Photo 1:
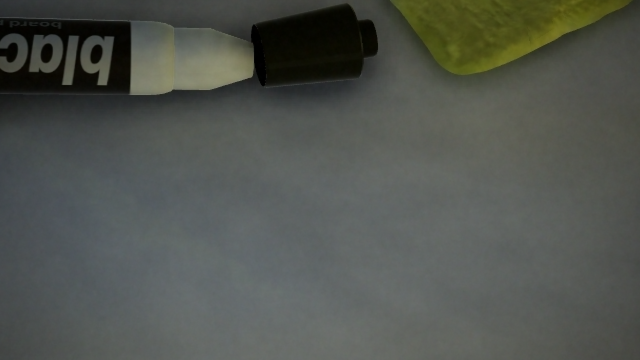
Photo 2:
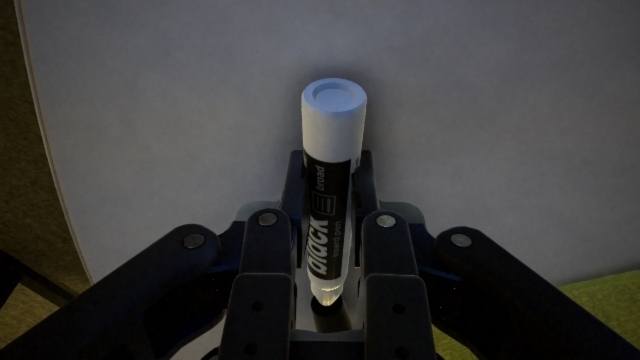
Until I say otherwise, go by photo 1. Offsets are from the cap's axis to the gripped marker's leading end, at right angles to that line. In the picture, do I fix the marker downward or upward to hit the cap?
Fix it upward in the picture.
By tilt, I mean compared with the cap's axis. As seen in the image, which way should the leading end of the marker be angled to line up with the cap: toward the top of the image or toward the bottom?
top
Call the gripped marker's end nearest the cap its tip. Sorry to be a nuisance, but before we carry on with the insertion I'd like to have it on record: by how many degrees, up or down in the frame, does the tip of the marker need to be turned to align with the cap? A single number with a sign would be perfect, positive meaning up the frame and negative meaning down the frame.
+10.0°
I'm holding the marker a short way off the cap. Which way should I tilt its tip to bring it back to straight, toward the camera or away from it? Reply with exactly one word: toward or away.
away
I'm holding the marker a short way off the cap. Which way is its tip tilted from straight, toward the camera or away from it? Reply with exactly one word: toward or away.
toward
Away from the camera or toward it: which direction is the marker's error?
Away from the camera.
